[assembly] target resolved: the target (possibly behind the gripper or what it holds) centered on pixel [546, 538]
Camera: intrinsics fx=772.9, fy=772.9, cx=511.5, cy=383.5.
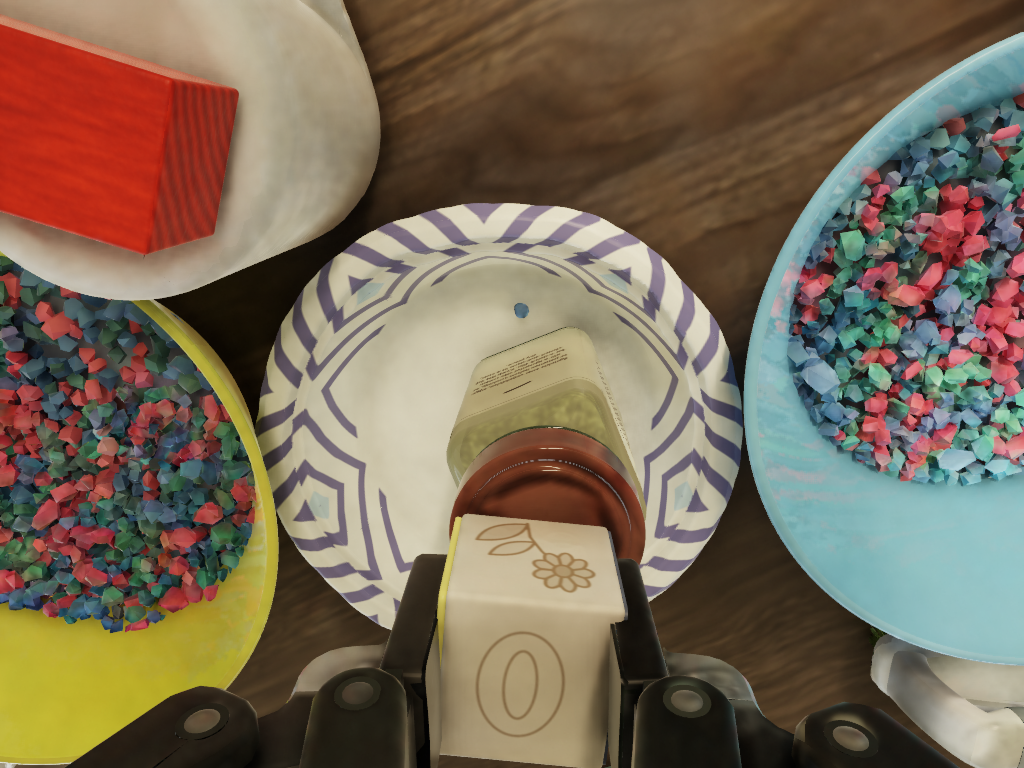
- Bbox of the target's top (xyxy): [448, 446, 646, 623]
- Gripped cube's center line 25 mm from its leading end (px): (524, 666)
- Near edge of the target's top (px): (548, 445)
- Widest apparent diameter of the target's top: 198 px
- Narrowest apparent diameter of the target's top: 176 px
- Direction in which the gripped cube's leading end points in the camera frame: [0.02, -0.26, 0.97]
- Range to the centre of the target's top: 17.5 cm
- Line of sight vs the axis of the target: 28.5 degrees
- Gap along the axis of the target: 20.6 mm
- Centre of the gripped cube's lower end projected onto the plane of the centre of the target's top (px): (527, 537)
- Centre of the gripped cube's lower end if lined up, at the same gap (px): (547, 589)
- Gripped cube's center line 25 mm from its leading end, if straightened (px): (522, 671)

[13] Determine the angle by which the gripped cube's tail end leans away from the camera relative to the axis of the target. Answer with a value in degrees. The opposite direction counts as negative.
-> -2.1

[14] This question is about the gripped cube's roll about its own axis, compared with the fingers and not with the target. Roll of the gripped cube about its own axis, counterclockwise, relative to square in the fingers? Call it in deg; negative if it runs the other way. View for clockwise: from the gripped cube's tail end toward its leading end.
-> -5.2

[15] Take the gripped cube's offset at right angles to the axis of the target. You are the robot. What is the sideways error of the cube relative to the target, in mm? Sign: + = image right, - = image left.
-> -4.3 mm

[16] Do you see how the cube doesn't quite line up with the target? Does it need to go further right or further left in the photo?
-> It needs to go further right.
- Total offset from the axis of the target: 4.3 mm
